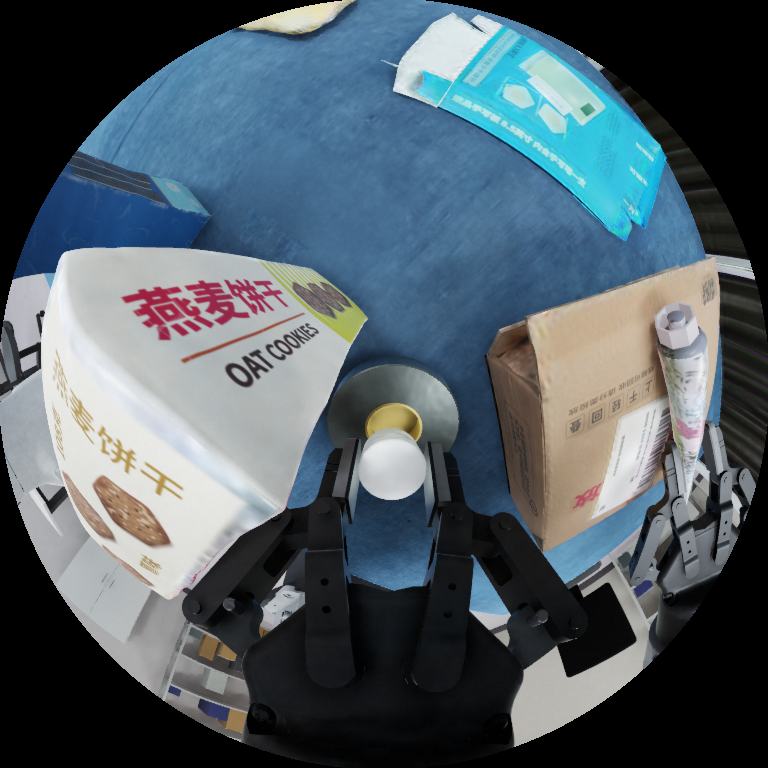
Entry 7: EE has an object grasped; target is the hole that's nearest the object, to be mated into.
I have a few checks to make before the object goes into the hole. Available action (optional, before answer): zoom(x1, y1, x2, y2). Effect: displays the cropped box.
zoom(330, 380, 450, 500)
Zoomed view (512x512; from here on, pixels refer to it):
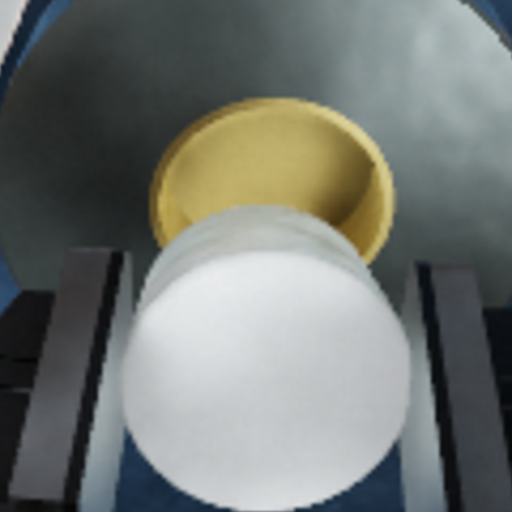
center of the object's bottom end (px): (258, 314)
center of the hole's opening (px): (272, 208)
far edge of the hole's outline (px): (275, 298)
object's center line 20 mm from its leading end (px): (266, 379)
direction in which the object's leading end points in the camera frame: [-0.02, -0.13, 0.99]
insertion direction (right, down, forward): [0.01, -0.37, 0.93]
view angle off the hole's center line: 32°
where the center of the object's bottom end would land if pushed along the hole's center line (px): (255, 207)
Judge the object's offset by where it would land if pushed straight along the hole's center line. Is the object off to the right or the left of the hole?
It's off to the left.
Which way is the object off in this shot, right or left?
It's off to the left.
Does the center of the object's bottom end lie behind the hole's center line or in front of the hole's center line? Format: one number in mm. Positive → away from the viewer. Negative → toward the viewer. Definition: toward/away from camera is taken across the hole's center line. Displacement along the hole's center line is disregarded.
-0.2
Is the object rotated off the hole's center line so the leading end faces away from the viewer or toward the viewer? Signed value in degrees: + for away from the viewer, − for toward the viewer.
15
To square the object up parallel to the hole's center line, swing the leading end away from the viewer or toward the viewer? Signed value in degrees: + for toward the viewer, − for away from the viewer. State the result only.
15
